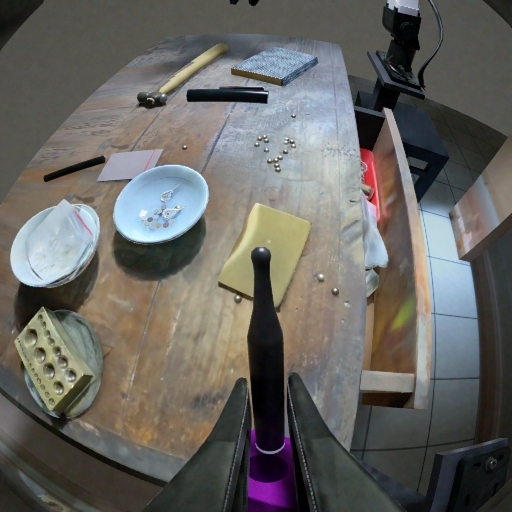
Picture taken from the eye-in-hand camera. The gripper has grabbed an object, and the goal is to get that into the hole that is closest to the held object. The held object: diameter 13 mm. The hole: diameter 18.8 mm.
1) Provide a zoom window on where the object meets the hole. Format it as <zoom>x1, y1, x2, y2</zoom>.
<zoom>200, 360, 350, 510</zoom>
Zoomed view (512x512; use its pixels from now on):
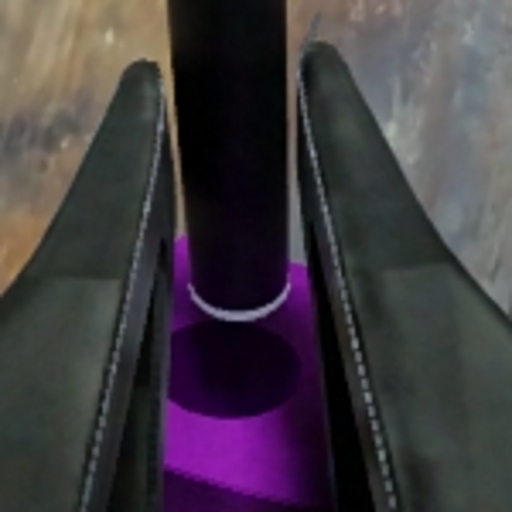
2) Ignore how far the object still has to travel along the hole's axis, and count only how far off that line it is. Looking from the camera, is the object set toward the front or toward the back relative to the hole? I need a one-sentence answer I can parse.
It is set toward the back.
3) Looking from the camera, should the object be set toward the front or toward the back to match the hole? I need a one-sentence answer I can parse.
It should be set toward the front.
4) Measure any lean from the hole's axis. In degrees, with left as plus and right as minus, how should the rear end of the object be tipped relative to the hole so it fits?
-6°
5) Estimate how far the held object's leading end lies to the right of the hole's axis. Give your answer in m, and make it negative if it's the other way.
0.0007
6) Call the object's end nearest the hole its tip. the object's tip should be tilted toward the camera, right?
yes
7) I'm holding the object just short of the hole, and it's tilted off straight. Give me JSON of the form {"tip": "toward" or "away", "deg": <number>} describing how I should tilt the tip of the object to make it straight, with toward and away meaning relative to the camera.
{"tip": "toward", "deg": 8}
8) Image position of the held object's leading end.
[240, 293]
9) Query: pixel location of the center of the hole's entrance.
[226, 367]
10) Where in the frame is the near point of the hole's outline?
[219, 419]
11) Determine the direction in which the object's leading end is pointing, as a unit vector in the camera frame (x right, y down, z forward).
[0.06, 0.99, 0.14]
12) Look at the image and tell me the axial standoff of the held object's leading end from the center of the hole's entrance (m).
0.0047
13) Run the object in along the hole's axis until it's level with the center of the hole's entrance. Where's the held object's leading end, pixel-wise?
[237, 317]
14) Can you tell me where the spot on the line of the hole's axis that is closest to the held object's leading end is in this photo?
[229, 343]
